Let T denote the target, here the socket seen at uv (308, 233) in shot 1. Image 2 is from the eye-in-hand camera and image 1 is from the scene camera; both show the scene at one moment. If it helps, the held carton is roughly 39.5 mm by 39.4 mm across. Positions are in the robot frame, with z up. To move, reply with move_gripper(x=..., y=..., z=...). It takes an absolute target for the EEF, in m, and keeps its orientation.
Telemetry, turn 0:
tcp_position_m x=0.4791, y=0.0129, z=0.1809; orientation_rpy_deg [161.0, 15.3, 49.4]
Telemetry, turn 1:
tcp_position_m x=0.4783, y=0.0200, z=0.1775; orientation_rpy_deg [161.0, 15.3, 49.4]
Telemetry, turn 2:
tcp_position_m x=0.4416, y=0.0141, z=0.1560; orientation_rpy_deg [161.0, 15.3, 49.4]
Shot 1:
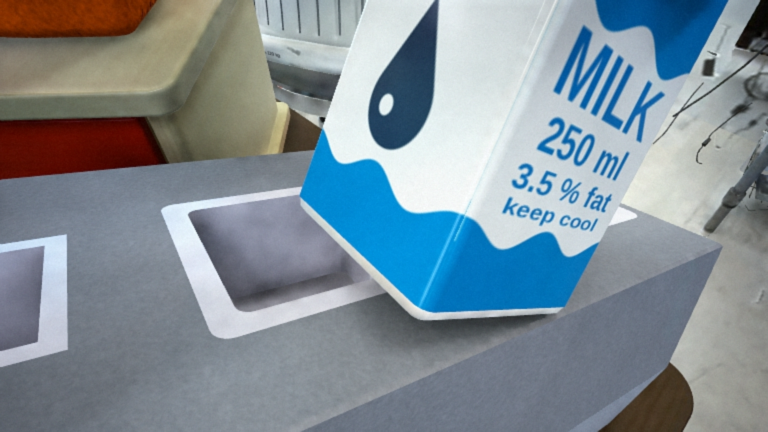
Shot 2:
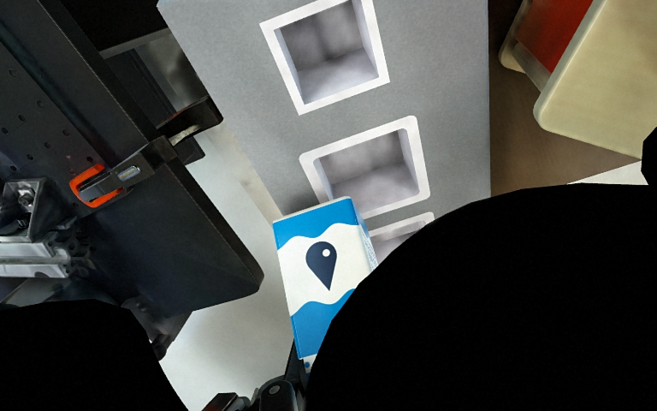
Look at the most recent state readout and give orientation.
[161.0, 15.3, 49.4]
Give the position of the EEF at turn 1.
x=0.4783, y=0.0200, z=0.1775
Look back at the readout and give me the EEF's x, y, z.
x=0.4416, y=0.0141, z=0.1560
